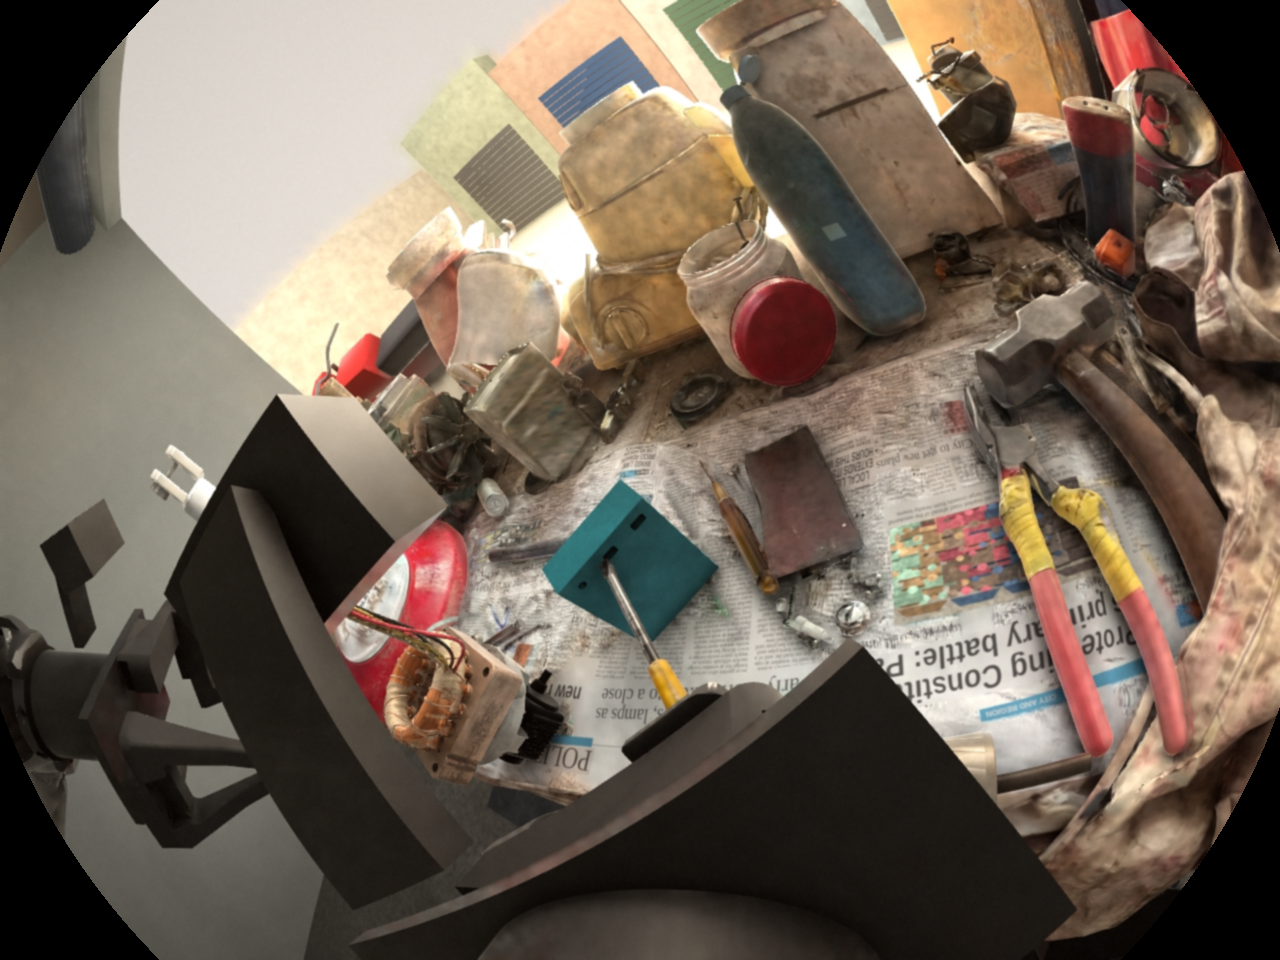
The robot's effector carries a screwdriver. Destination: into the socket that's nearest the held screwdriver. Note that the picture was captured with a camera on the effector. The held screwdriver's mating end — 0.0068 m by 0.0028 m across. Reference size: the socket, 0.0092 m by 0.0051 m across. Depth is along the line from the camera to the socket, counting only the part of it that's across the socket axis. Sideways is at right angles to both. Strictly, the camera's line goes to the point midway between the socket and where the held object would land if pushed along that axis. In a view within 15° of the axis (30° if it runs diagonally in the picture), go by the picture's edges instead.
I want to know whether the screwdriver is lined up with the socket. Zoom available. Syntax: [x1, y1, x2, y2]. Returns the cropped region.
[550, 500, 650, 600]
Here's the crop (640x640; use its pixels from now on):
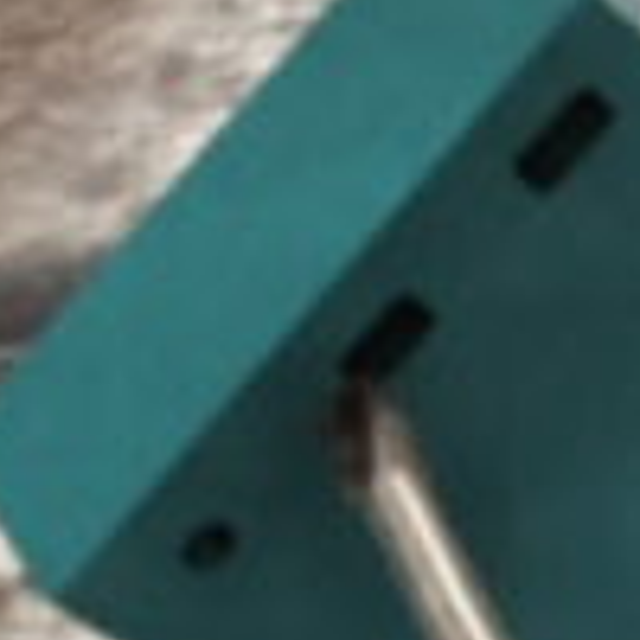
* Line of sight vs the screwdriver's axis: 40 degrees
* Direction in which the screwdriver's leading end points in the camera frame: [-0.37, -0.43, 0.82]
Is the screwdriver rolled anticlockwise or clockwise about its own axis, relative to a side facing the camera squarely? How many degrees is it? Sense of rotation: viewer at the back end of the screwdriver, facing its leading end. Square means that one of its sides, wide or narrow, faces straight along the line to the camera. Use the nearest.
12 degrees anticlockwise
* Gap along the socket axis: 2 mm
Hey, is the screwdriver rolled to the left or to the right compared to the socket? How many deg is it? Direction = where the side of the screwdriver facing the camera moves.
7 degrees right
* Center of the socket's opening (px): [385, 346]
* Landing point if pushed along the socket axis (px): [332, 380]
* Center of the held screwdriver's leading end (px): [342, 391]
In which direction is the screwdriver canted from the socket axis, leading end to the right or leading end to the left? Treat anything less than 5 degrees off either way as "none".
Right
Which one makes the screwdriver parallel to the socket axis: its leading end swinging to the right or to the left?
Left
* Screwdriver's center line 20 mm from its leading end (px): [428, 545]
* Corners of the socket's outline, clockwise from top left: [403, 287], [443, 317], [367, 403], [326, 374]
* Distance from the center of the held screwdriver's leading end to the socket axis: 5 mm
